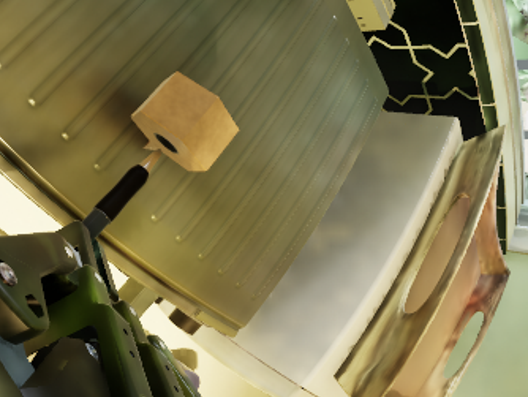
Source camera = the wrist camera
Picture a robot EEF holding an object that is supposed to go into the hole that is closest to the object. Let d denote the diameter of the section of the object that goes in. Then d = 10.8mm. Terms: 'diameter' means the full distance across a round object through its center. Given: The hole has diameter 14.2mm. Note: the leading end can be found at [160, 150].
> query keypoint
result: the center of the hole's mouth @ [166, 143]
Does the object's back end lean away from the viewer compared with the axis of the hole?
No
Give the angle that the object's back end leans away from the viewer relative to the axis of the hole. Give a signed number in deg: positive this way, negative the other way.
-19.6
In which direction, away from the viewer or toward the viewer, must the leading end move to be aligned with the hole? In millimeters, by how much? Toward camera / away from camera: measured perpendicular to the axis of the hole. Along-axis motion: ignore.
Unclear from this view: probably between 8.0 mm toward and 7.0 mm away. A closer look or another angle would help.
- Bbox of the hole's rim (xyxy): [155, 134, 177, 152]
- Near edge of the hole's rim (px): [168, 141]
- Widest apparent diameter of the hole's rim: 27 px
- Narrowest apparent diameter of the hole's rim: 6 px
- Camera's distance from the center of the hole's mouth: 21.4 cm
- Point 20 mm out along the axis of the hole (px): [140, 172]
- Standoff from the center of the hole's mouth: 4.2 mm
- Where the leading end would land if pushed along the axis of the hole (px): [165, 144]
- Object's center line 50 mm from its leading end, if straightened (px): [94, 222]
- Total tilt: 19.6 degrees
